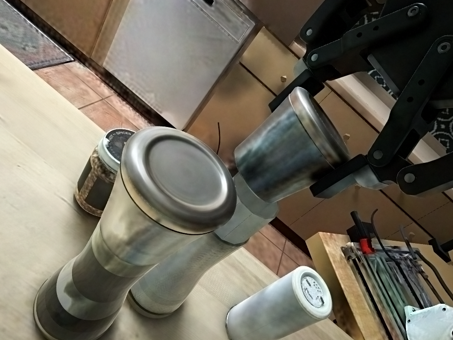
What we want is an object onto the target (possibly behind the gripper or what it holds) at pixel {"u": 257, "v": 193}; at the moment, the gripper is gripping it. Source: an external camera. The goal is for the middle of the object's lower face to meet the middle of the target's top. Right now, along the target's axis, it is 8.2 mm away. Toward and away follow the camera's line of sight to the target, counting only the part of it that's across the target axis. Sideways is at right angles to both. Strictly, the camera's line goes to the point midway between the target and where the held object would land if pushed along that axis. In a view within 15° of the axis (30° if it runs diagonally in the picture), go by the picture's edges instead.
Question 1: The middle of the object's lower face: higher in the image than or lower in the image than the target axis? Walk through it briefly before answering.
Leading end at [255, 174], target at [257, 193]
Gap along the axis ≈ 8.2 mm
Pushed straight on, it lands at [248, 181]
Its miss has a component of 15.0 px up in the image
Scale that way ≈ 1.36 px/mm
Offset = 15.0 / 1.36 = 11.0 mm
=> Higher

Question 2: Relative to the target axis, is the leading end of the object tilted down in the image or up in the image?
Up

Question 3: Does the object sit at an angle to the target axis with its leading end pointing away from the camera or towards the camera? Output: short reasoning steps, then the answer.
If it were straight, the object would be seen about 59° from end-on
It's seen about 68° from end-on
Its tail end leans 68 - 59 = 9° away from the camera, so its leading end points towards the camera
=> Towards
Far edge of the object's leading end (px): [263, 166]
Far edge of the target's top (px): [267, 183]
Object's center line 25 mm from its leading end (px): [283, 155]
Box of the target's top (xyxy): [233, 170, 279, 219]
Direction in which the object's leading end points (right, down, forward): [-0.76, 0.51, 0.41]
